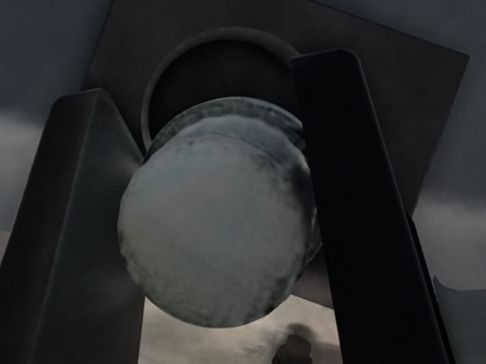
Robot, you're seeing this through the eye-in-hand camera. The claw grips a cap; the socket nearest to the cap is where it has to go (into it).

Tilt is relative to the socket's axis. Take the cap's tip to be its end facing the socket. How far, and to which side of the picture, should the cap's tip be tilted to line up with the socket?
12° to the left

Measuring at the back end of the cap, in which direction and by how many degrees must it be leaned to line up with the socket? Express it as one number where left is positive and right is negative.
-12°

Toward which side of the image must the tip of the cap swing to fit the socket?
Left

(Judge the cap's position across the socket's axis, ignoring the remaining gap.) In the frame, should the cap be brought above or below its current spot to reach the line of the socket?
Above

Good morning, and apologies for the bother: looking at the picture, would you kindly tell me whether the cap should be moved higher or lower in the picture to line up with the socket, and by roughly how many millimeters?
Higher, by 9.3 mm

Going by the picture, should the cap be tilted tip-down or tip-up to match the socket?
tip-down

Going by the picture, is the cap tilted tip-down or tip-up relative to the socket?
tip-up

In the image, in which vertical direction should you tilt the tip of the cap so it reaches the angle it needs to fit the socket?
Down
